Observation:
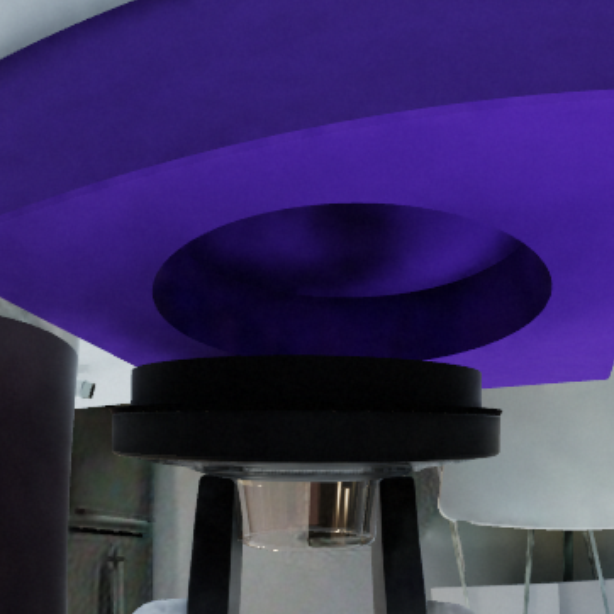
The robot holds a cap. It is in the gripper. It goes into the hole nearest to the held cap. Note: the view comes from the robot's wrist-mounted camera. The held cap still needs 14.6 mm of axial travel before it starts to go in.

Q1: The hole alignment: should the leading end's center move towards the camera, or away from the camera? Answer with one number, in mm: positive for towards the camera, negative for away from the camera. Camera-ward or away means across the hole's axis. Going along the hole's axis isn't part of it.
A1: -0.2

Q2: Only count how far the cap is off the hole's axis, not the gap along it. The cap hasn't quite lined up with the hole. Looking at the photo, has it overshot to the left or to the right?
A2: It has overshot to the left.

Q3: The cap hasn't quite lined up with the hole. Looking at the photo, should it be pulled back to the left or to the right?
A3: It should be pulled back to the right.

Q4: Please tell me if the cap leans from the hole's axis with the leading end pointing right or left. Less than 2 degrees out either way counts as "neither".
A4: neither

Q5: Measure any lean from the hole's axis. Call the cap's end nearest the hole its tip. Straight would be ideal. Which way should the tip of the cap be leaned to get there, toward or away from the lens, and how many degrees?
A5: Away from the lens, 12°

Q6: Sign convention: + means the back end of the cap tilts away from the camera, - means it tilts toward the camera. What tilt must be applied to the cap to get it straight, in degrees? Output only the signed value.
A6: -12
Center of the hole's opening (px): (352, 306)
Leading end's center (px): (306, 374)
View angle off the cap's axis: 85 degrees
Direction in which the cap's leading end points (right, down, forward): [0.01, -1.00, -0.02]
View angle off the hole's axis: 67 degrees
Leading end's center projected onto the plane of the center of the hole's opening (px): (306, 306)
